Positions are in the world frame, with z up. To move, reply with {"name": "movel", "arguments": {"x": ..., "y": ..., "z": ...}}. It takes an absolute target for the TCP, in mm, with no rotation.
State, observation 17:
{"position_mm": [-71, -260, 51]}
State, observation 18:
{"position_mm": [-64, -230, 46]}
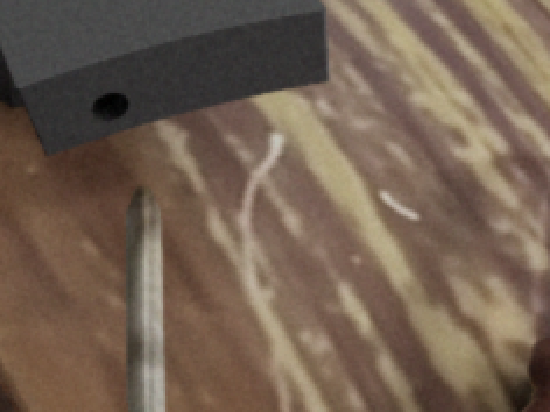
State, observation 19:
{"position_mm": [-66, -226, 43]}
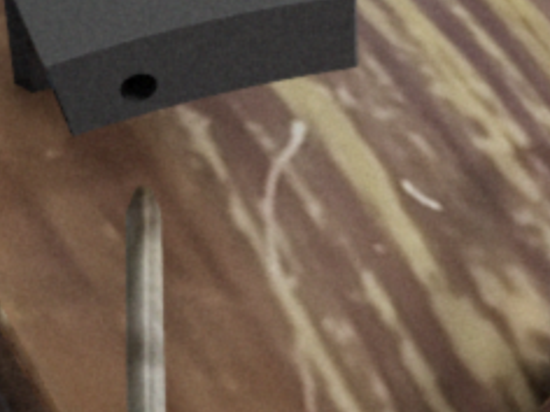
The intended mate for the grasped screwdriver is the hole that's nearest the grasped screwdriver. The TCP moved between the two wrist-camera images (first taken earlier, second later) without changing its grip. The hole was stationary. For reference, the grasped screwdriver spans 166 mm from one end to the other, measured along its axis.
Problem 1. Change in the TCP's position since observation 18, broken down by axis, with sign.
[-2, 4, -3]
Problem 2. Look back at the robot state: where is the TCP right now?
[-66, -226, 43]
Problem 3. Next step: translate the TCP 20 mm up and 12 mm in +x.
{"name": "movel", "arguments": {"x": -54, "y": -226, "z": 63}}
